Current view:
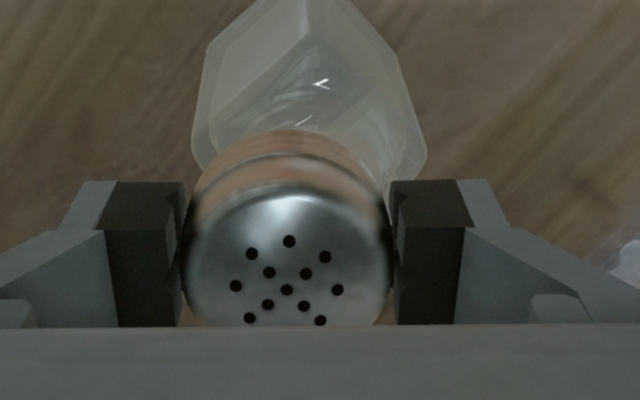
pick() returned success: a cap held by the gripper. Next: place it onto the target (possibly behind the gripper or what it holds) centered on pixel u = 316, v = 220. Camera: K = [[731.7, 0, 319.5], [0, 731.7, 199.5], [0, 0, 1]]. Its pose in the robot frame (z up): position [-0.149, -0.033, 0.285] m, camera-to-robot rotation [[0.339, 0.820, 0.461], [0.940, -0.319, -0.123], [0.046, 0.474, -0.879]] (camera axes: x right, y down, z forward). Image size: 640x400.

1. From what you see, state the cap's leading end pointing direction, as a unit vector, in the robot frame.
[0.12, -0.03, -0.99]
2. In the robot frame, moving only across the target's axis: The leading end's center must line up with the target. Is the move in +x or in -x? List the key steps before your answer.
Move right ≈ 4.8 mm, along [0.31, 0.95, 0.00]
Move away from the camera ≈ 0.7 mm, along [0.95, -0.31, 0.00]
x: 4.8 × 0.31 + 0.7 × 0.95 = 2.2 mm
Answer: +x
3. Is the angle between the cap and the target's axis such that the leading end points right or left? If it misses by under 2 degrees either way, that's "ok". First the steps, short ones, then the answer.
Leading end at [287, 224]
20 mm back along its center line: [286, 281]
If it were straight, that would be at [288, 296]
The difference has a component of 1.1 px left
At about 7.11 px/mm, that's 1.1 / 7.11 = 0.2 mm
Its rear end leans asin(0.2 / 20) = 1° that way, so its leading end points right
Answer: ok
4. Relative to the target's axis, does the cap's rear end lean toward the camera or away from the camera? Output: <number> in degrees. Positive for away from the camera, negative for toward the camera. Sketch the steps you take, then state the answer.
Leading end at [287, 224]
20 mm back along its center line: [286, 281]
If it were straight, that would be at [288, 296]
The difference has a component of 14.1 px toward the camera
At about 5.85 px/mm, that's 14.1 / 5.85 = 2.4 mm
Its rear end leans asin(2.4 / 20) = 7° that way, so its leading end points away from the camera
Answer: -7
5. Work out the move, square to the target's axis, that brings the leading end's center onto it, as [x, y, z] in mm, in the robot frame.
[2.2, 4.4, 0.0]
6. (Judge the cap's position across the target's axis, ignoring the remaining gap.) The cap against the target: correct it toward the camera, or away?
away
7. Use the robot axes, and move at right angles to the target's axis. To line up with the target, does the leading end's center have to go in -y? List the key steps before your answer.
Move right ≈ 4.8 mm, along [0.31, 0.95, 0.00]
Move away from the camera ≈ 0.7 mm, along [0.95, -0.31, 0.00]
y: 4.8 × 0.95 + 0.7 × -0.31 = 4.3 mm
Answer: No
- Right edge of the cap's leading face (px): [386, 219]
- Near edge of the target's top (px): [313, 138]
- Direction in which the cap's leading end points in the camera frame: [-0.03, -0.37, 0.93]
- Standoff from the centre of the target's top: 2.0 mm
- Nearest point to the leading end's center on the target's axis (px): [317, 227]
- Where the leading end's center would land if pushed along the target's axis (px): [287, 218]
